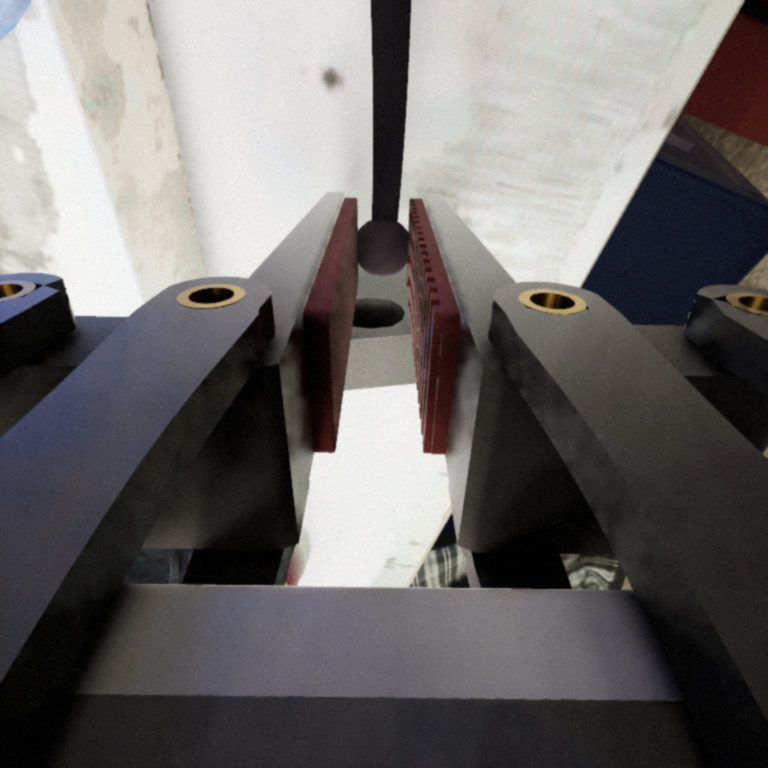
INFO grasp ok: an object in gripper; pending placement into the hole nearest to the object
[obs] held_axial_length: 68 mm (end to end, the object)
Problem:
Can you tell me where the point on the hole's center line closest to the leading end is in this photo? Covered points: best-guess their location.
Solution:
(369, 269)
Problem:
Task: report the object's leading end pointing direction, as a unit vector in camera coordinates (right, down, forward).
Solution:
[-0.01, 0.80, 0.60]
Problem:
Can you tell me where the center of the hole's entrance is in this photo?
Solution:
(370, 312)
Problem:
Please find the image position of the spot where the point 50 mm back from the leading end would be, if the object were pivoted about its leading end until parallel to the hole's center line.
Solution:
(383, 34)
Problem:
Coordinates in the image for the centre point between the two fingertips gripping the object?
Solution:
(382, 245)
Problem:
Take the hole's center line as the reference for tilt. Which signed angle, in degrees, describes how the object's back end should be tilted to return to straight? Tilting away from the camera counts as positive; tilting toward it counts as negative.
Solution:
-5°
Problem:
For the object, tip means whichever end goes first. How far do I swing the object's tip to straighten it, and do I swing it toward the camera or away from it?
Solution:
5°, away from the camera
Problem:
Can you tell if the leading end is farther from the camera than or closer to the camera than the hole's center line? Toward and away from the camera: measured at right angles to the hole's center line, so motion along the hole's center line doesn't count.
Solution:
Closer
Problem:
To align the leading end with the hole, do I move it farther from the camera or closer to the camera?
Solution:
Farther
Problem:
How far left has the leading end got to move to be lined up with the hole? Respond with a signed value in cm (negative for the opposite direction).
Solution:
+0.33
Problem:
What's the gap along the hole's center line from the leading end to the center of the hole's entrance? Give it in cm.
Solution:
1.34 cm
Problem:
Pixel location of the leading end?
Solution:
(382, 275)
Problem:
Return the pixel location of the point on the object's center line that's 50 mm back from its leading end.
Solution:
(384, 32)
